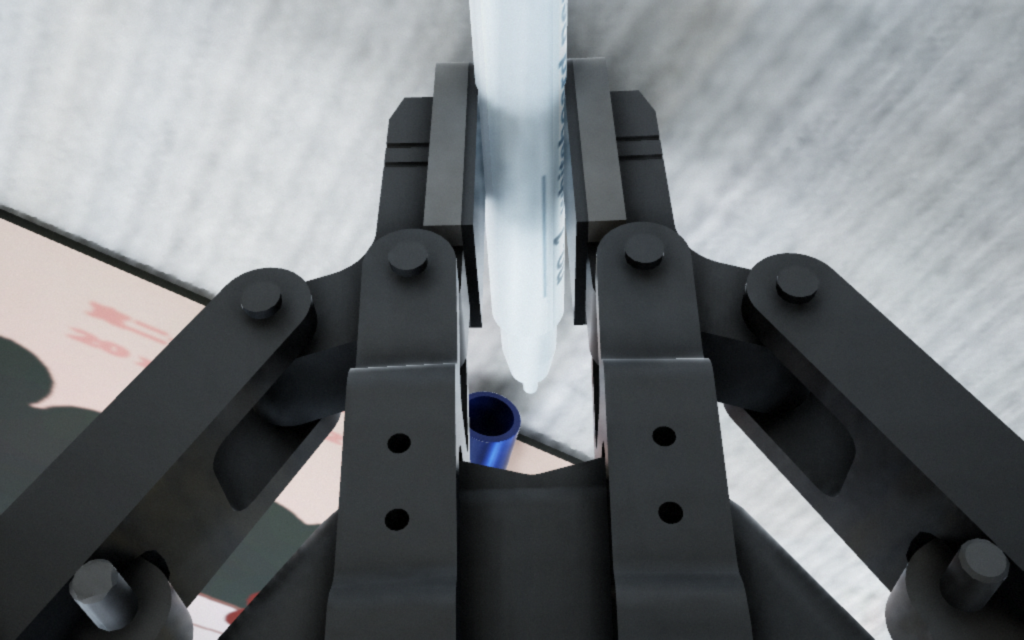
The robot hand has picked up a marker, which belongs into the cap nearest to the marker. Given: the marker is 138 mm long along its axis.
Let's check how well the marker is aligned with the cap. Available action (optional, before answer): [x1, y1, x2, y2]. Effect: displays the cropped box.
[370, 270, 670, 570]
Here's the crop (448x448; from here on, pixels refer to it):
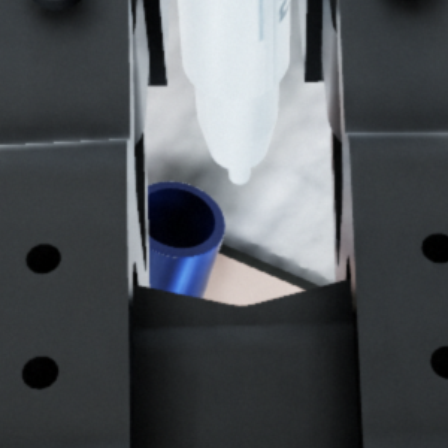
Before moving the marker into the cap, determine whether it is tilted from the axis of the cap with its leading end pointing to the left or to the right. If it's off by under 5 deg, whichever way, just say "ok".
right
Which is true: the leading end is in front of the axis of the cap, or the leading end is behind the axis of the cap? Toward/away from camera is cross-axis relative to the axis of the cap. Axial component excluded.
in front
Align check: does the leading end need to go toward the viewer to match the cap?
no
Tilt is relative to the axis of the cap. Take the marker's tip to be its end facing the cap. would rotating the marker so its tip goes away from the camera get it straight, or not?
no
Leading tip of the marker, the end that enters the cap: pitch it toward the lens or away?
Toward the lens
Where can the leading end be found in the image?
[239, 176]
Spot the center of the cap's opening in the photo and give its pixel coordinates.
[176, 217]
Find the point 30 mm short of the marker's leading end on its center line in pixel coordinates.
[235, 40]
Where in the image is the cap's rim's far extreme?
[185, 190]
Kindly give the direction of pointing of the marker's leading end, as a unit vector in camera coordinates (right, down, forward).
[0.03, 0.62, 0.79]
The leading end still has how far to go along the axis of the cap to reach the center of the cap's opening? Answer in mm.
14.5 mm
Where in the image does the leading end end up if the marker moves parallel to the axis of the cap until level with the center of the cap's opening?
[218, 241]
